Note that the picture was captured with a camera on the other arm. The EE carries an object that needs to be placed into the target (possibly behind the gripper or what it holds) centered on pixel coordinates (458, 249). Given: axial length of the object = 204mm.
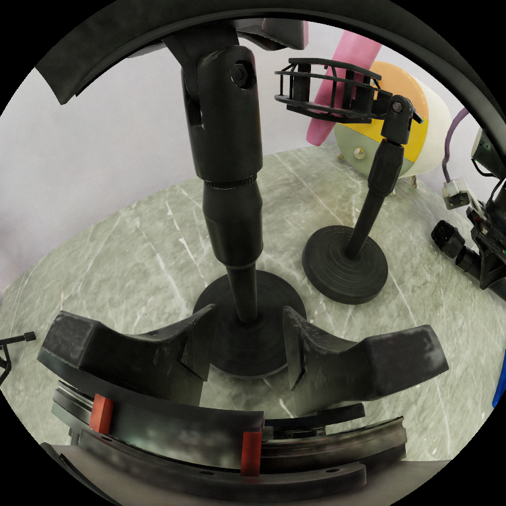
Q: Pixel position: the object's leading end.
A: [460, 255]
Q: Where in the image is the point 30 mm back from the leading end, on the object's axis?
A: [472, 263]
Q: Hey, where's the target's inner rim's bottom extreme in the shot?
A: [451, 258]
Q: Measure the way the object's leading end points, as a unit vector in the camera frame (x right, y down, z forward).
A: [-0.72, -0.45, 0.53]
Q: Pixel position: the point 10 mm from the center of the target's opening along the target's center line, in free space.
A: [461, 253]
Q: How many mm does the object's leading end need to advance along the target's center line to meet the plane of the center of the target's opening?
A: 9.9 mm
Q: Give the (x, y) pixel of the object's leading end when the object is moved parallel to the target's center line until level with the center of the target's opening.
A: [456, 251]
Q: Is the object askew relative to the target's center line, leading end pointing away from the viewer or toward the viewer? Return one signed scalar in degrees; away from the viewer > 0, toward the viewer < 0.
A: -8
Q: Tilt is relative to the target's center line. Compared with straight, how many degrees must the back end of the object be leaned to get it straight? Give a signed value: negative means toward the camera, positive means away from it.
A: -8°
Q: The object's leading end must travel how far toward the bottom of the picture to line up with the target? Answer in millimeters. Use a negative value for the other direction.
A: -4.3
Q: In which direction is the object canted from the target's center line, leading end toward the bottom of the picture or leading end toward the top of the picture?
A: down
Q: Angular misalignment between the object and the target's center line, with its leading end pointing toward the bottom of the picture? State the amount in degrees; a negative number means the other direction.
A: 12
